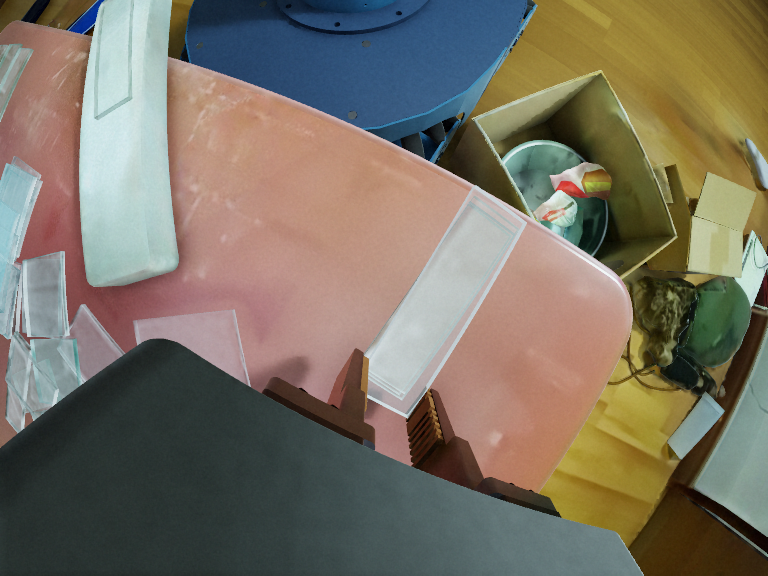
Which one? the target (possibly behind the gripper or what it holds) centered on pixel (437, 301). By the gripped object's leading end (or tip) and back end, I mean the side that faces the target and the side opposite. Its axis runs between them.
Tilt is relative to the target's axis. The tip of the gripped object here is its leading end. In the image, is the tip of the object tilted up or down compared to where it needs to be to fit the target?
up

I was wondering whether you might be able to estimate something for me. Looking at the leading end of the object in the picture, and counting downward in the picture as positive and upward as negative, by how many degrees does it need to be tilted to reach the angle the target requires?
+3°

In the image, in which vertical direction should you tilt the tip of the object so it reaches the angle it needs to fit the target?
Down

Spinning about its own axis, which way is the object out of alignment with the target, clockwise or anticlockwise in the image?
It's out anticlockwise.

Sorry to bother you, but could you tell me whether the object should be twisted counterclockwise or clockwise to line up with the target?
Clockwise

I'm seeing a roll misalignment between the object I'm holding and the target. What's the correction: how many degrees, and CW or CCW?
3° CW

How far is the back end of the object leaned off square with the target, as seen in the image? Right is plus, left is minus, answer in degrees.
6°
